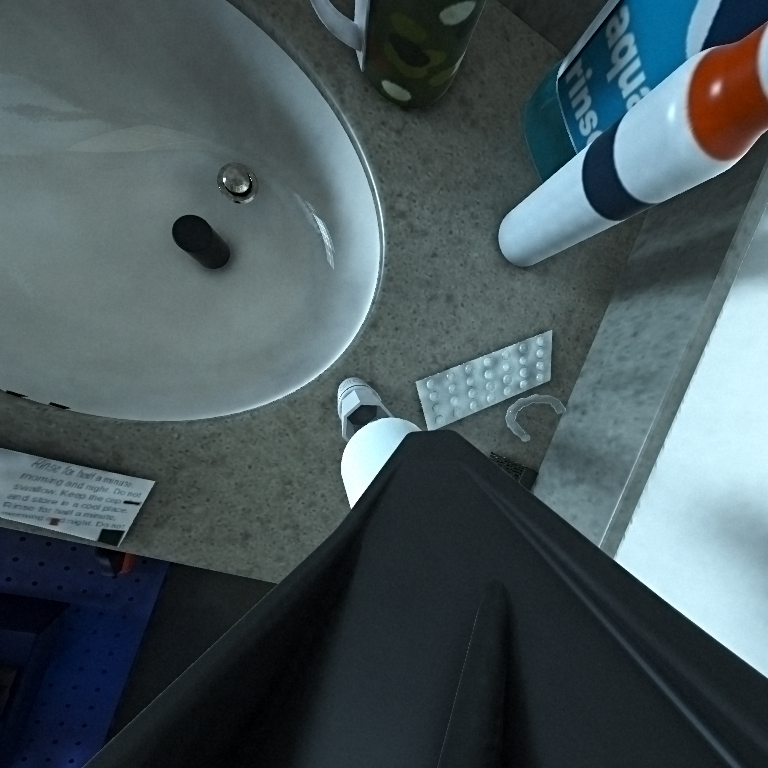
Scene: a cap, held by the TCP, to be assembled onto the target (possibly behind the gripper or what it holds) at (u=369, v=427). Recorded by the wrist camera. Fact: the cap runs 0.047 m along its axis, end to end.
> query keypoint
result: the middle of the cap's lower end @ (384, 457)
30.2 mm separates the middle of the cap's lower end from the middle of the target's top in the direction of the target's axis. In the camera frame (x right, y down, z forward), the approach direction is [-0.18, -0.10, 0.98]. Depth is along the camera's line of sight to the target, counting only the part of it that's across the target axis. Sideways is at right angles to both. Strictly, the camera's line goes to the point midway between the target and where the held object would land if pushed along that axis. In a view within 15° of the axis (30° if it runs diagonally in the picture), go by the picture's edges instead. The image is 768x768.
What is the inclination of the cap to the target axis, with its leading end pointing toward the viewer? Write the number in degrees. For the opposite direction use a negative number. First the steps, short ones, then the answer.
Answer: Leading end at (384, 457)
10 mm back along its center line: (395, 474)
If it were straight, that would be at (390, 470)
The difference has a component of 6.3 px away from the viewer
At about 3.15 px/mm, that's 6.3 / 3.15 = 2.0 mm
Its rear end leans asin(2.0 / 10) = 12° that way, so its leading end points toward the viewer
Answer: +12
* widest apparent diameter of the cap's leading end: 89 px
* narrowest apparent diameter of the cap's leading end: 73 px
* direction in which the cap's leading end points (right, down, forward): [-0.32, -0.25, 0.92]
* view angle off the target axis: 17°
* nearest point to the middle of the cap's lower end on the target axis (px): (379, 451)
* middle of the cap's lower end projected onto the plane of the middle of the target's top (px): (372, 431)
